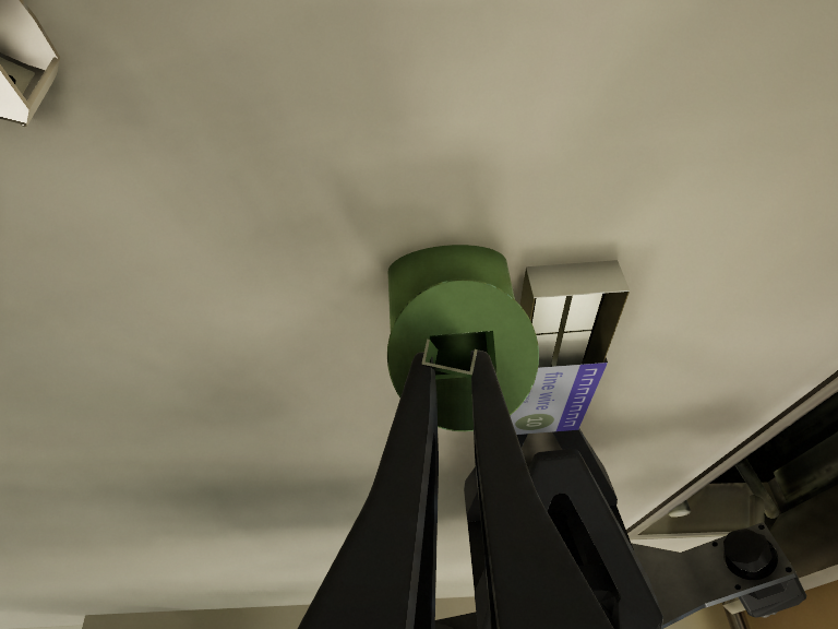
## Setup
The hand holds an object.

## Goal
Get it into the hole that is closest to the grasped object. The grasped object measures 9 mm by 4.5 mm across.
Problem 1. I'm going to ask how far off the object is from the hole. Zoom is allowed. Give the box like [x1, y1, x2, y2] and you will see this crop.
[400, 310, 550, 460]
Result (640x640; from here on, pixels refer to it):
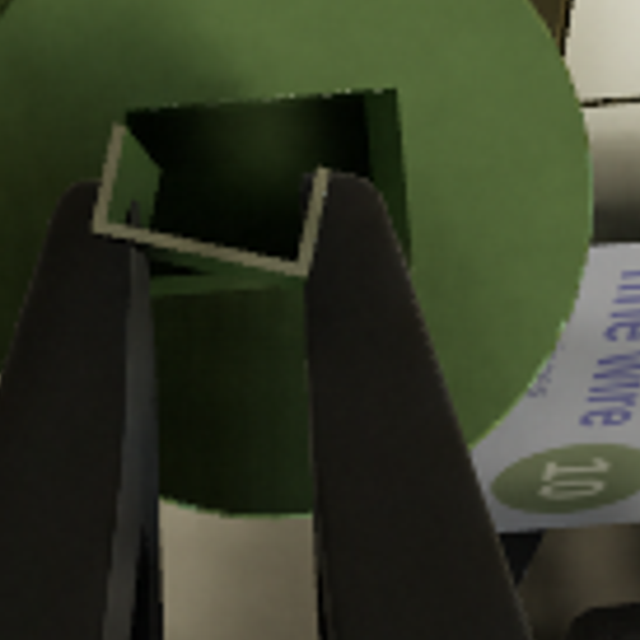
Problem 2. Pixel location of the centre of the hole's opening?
(268, 192)
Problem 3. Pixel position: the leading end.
(228, 230)
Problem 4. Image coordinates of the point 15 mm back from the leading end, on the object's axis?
(218, 214)
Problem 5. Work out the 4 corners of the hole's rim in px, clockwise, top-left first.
(124, 109), (397, 87), (413, 275), (139, 297)
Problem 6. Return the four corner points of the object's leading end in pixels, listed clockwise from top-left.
(151, 169), (323, 205), (306, 292), (132, 255)
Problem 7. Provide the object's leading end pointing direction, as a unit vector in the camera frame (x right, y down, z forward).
[0.09, 0.14, 0.99]
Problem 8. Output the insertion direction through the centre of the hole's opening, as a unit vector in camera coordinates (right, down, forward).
[0.00, 0.04, 1.00]
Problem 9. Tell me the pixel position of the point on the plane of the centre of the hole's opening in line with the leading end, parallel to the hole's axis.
(225, 228)
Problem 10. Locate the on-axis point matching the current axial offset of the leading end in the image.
(272, 193)
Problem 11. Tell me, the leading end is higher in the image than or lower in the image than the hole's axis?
Lower
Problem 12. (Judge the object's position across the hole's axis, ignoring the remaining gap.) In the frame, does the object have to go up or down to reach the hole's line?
It has to go up in the frame.
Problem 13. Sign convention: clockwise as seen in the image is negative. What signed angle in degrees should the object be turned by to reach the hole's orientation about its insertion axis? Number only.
17
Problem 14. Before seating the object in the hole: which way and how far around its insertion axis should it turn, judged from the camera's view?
counterclockwise 17°
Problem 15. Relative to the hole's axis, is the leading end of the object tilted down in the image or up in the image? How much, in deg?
Down, 5°
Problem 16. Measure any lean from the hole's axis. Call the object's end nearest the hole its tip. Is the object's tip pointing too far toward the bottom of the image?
Yes
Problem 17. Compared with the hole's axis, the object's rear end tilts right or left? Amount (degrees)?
Left, 5°
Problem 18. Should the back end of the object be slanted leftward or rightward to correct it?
It should be slanted rightward.
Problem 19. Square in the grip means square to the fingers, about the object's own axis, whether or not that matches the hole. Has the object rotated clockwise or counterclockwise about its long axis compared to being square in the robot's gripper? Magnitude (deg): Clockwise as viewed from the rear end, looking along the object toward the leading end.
Clockwise, 14°
